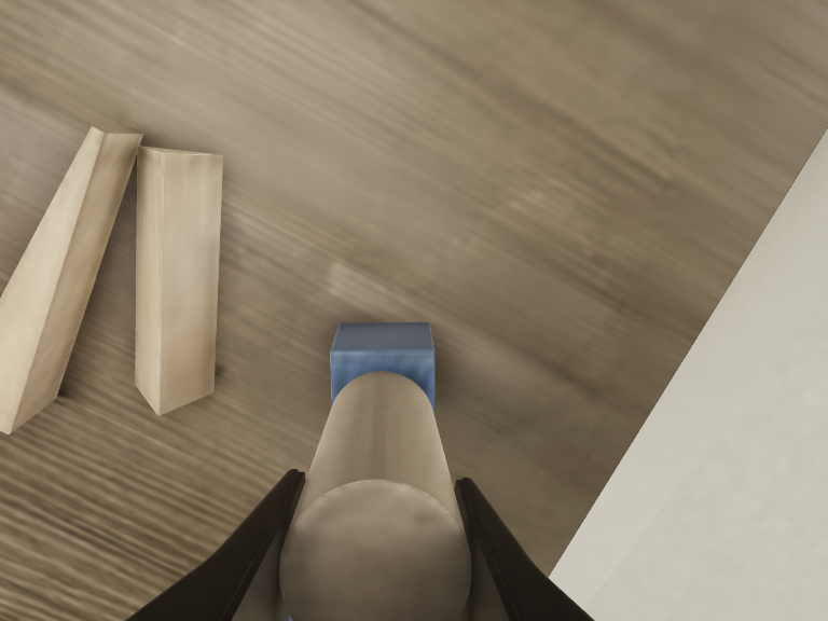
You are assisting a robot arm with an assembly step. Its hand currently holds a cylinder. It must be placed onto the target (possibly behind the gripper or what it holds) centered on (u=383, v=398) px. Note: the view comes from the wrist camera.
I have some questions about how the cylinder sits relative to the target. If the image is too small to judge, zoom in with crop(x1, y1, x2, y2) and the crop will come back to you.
crop(60, 181, 500, 621)
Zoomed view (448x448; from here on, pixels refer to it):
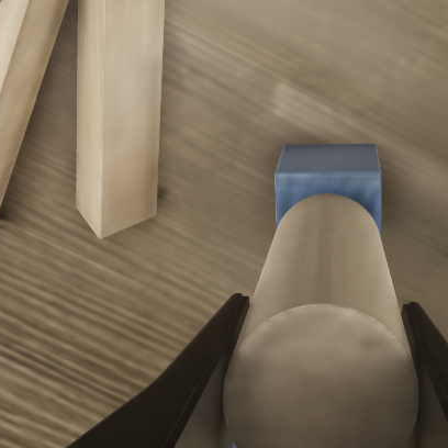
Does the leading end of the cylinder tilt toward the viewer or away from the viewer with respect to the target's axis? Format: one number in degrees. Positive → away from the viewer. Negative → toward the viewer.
9
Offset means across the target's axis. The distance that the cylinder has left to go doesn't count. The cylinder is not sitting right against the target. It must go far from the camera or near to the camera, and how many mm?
Near to the camera, by 5.5 mm.
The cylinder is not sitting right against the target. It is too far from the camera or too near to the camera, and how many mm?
Too far from the camera, by 5.5 mm.
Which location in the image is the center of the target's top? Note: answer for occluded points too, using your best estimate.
x=328, y=221
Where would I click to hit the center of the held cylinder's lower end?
x=327, y=245
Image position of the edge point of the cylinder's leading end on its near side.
x=330, y=193
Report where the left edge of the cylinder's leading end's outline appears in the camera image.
x=274, y=243
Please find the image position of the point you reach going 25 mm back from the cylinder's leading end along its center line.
x=326, y=272
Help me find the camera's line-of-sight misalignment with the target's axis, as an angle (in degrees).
22
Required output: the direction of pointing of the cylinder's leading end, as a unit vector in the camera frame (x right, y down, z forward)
[-0.04, -0.09, 0.99]
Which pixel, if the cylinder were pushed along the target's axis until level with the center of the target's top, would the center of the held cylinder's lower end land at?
x=327, y=239
